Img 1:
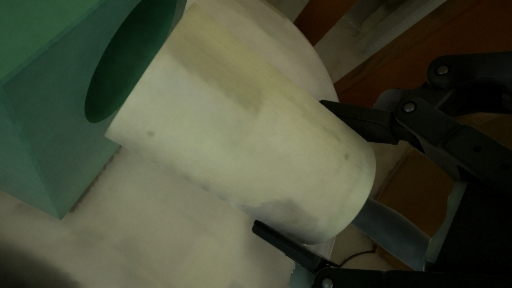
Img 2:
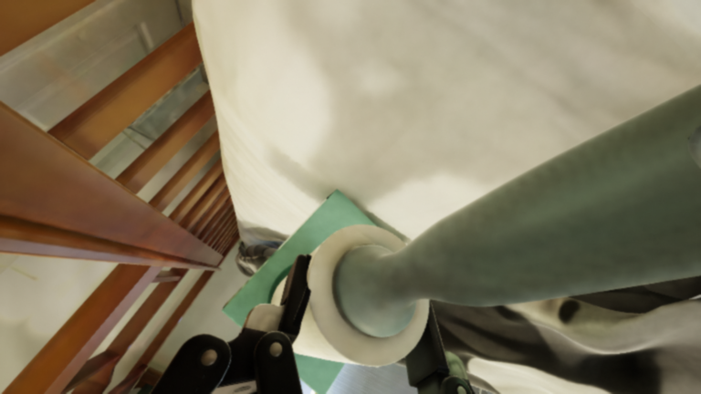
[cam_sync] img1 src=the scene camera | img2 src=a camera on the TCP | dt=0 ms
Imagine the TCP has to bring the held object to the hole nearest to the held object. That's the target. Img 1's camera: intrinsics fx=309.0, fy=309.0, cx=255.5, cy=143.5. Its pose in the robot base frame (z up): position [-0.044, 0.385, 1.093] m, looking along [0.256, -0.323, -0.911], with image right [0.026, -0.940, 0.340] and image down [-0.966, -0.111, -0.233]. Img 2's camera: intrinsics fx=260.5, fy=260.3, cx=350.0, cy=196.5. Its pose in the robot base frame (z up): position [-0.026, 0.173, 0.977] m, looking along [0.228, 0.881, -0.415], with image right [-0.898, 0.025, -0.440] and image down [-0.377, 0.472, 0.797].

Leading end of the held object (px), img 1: (148, 68)
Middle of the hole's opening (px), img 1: (135, 57)
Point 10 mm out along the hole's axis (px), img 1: (157, 71)
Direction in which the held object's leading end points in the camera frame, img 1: [-0.77, -0.52, -0.37]
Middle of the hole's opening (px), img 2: (308, 300)
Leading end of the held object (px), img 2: (311, 308)
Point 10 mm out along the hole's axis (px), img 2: (311, 301)
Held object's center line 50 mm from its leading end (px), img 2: (335, 300)
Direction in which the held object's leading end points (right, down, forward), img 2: [-0.41, 0.44, 0.80]
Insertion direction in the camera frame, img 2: [-0.37, 0.26, 0.89]
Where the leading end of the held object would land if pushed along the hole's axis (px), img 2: (309, 307)
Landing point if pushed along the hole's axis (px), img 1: (130, 57)
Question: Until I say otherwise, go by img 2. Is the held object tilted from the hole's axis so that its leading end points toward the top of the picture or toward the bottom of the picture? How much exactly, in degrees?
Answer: Down, 11.2 degrees
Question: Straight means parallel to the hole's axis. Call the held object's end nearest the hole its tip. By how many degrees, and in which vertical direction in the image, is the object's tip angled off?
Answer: 11.2° down
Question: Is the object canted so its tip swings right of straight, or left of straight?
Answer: Left
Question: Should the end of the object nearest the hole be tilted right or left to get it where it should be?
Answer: right
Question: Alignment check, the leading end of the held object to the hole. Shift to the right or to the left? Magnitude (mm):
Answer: Left, 0.7 mm
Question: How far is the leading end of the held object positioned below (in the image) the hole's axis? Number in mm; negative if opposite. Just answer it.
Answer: +5.1
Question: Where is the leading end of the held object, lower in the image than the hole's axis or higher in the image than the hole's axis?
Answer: Lower
